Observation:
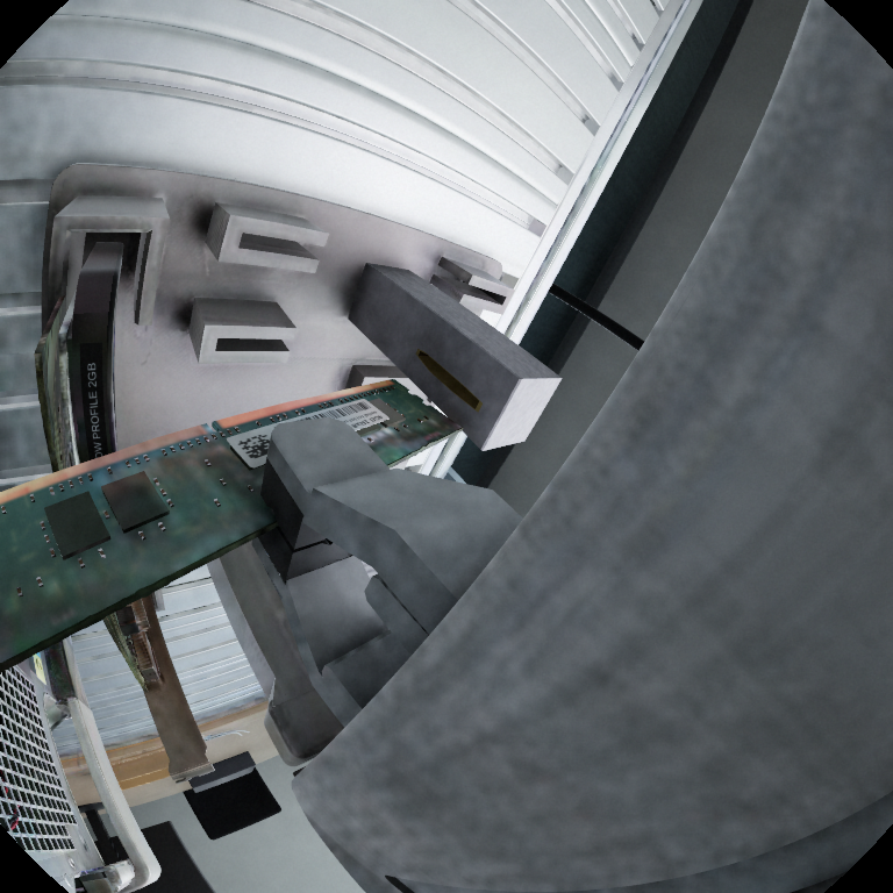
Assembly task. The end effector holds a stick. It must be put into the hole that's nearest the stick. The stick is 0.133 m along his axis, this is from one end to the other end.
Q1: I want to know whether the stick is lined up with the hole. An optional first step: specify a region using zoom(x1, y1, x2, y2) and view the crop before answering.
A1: zoom(50, 70, 600, 620)
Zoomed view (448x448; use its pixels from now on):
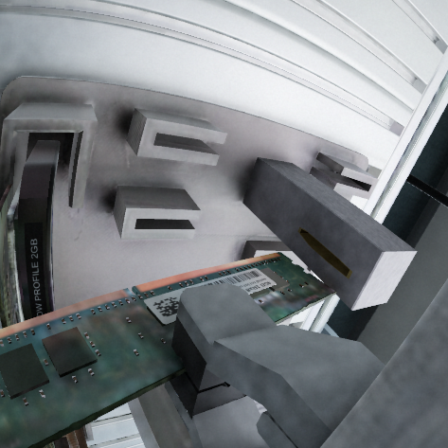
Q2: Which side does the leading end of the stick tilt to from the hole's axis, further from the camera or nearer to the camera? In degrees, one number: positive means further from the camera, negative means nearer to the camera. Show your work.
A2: If it were straight, the stick would be seen about 48° from end-on
It's seen about 33° from end-on
Its tail end leans 48 - 33 = 15° nearer to the camera, so its leading end points further from the camera
So: 15
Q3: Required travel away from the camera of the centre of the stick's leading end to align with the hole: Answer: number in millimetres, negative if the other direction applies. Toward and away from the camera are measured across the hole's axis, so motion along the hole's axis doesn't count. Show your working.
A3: Leading end at [306, 272], hole at [322, 251]
Gap along the axis ≈ 5.5 mm
Pushed straight in, it lands at [316, 271]
Its miss has a component of 7.7 px further from the camera
Scale that way ≈ 1.64 px/mm
Offset = 7.7 / 1.64 = 4.7 mm
So: -4.7
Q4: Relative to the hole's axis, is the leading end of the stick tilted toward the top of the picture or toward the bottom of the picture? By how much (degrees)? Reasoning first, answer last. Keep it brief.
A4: Leading end at [306, 272]
50 mm back along its center line: [220, 302]
If it were straight, that would be at [194, 284]
The difference has a component of 17.8 px toward the bottom of the picture
At about 3.18 px/mm, that's 17.8 / 3.18 = 5.6 mm
Its tail end leans asin(5.6 / 50) = 6° that way, so its leading end points toward the top of the picture
So: up, 6 degrees
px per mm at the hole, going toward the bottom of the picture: 2.4
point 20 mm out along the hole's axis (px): [285, 252]
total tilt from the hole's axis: 17 degrees
